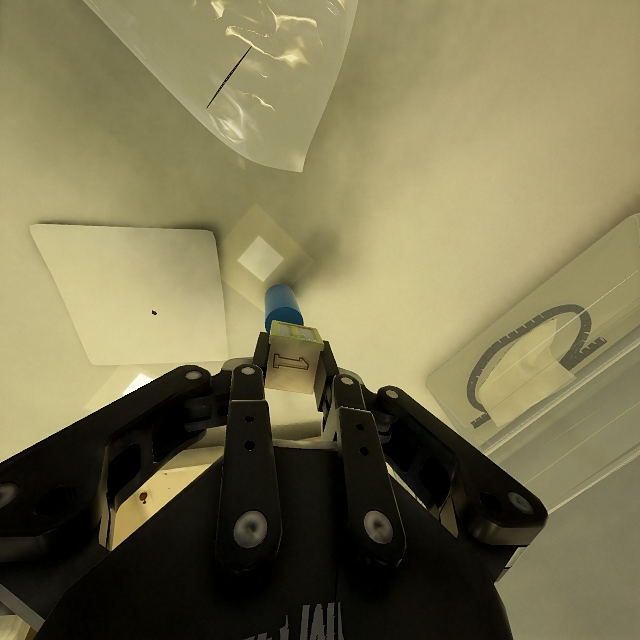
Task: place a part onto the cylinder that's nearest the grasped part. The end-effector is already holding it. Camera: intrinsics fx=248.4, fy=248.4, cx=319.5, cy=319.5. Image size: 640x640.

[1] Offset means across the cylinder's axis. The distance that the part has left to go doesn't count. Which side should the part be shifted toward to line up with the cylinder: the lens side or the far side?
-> the lens side

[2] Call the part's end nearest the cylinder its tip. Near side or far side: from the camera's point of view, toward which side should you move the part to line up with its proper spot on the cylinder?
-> Near side

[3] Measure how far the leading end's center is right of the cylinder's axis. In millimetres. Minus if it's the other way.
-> +1.4

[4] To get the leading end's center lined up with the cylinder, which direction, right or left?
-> left

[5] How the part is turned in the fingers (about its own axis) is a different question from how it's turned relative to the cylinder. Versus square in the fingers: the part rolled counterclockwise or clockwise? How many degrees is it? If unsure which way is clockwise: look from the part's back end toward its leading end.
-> clockwise, 2 degrees

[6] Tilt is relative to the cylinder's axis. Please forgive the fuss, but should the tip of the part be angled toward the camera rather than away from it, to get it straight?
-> Yes
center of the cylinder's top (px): (284, 325)
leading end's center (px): (290, 346)
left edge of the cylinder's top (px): (265, 328)
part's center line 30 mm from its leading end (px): (293, 365)
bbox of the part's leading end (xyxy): [263, 319, 317, 371]
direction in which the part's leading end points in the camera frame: [-0.15, -0.24, 0.96]
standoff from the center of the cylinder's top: 27.9 mm
